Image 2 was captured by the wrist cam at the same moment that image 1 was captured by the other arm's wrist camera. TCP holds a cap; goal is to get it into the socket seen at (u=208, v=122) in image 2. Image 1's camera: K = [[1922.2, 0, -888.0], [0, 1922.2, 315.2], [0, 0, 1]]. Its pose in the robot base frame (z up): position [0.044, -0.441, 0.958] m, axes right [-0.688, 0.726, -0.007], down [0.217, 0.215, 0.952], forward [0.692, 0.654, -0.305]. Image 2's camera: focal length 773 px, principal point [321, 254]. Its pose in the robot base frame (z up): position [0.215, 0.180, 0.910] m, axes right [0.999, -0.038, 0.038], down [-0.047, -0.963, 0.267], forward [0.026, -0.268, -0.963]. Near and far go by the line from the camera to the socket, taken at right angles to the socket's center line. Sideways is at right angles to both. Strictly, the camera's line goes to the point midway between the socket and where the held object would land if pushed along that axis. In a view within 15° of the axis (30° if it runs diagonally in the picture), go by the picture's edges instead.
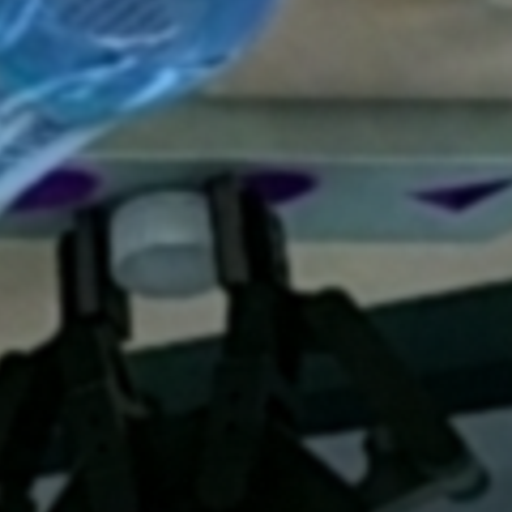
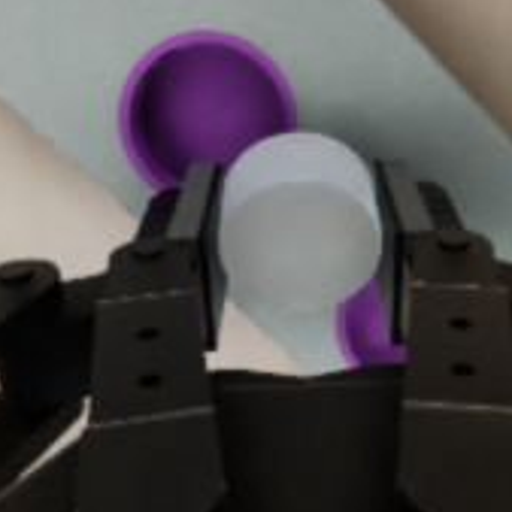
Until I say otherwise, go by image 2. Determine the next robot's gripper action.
Swing the cap's rear end 19° toward the top of the picture, pivoting on its leading end. Move the cap 0.019 m to the left and 0.015 m toward the top of the picture. Then guide it straight in.
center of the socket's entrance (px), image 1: [248, 192]
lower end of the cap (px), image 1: [169, 223]
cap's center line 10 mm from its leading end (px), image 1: [170, 250]
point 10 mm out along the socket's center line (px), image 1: [254, 224]
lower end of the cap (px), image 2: [299, 201]
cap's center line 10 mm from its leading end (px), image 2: [299, 227]
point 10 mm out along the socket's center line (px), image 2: [202, 128]
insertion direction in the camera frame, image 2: [-0.04, -0.27, 0.96]
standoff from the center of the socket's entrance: 0.009 m
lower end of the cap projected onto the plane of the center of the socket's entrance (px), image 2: [298, 192]
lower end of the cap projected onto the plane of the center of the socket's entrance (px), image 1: [164, 195]
